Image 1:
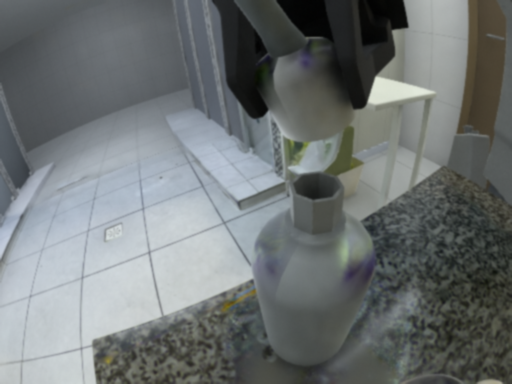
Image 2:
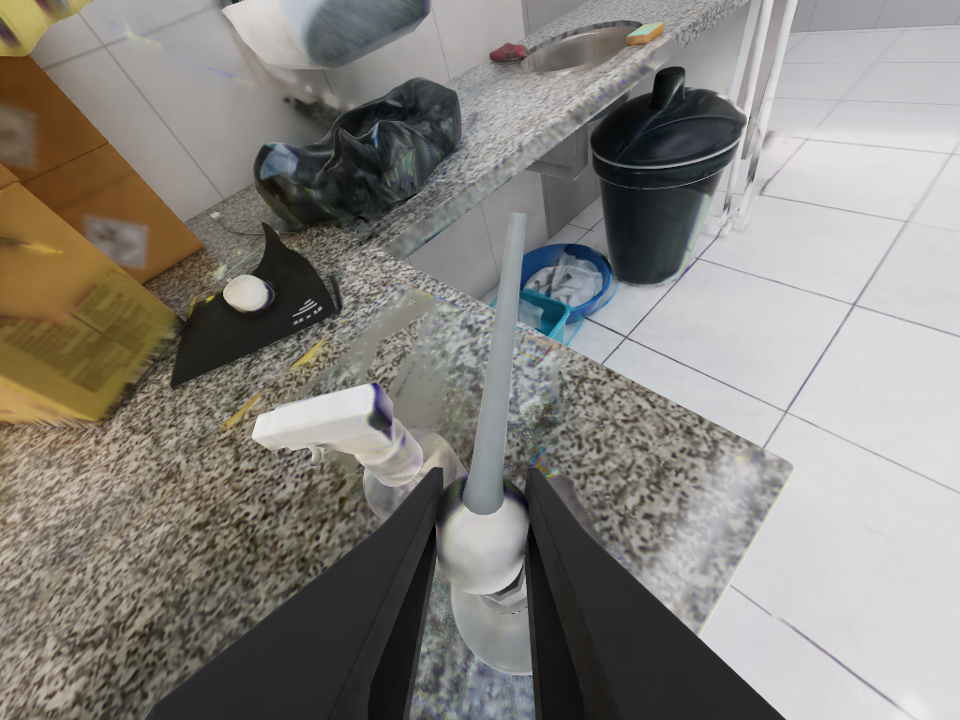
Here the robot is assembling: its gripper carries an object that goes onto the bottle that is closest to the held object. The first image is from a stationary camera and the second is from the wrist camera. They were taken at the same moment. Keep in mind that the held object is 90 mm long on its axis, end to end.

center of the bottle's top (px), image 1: x=316, y=185
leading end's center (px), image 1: x=317, y=114
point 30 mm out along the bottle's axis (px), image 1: x=315, y=101
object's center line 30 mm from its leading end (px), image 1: x=277, y=23
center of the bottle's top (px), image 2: x=498, y=566
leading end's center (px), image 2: x=480, y=549
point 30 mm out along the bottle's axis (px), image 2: x=478, y=544
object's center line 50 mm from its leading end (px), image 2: x=487, y=417
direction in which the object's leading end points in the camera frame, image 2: [-0.03, 0.85, 0.53]
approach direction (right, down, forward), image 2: [0.23, 0.62, 0.75]
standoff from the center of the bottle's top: 26 mm
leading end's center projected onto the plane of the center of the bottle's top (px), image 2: x=497, y=567
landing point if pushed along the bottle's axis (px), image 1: x=317, y=184
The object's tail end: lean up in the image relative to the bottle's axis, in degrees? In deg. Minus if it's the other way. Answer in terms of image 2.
+18
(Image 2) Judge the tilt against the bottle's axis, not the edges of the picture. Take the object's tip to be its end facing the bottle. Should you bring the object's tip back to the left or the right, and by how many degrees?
The right, 14°
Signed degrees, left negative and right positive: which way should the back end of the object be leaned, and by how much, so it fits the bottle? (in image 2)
-14°
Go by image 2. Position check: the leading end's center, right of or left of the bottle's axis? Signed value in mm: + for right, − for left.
0
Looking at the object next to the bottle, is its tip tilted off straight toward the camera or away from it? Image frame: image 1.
Its tip is tilted off away from the camera.
